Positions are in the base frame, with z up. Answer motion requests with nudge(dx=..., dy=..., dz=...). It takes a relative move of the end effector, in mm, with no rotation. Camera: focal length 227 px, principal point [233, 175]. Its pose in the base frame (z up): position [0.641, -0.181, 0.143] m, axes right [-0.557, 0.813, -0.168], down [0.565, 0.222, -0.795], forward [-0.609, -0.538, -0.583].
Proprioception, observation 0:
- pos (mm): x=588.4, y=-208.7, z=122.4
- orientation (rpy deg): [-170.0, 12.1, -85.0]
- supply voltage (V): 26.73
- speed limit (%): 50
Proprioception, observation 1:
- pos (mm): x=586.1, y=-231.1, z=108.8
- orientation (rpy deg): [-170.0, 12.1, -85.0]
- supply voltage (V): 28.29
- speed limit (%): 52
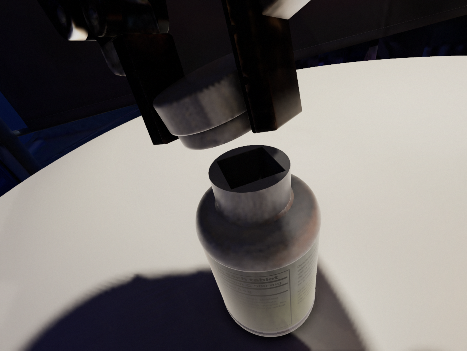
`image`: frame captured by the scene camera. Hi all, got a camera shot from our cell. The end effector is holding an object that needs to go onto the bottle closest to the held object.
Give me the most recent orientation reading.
[-170.0, 12.1, -85.0]
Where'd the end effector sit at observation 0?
x=588.4, y=-208.7, z=122.4
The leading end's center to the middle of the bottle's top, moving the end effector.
nudge(dx=0.8, dy=6.9, dz=-18.0)
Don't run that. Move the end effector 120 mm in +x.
nudge(dx=120.0, dy=0.0, dz=0.0)
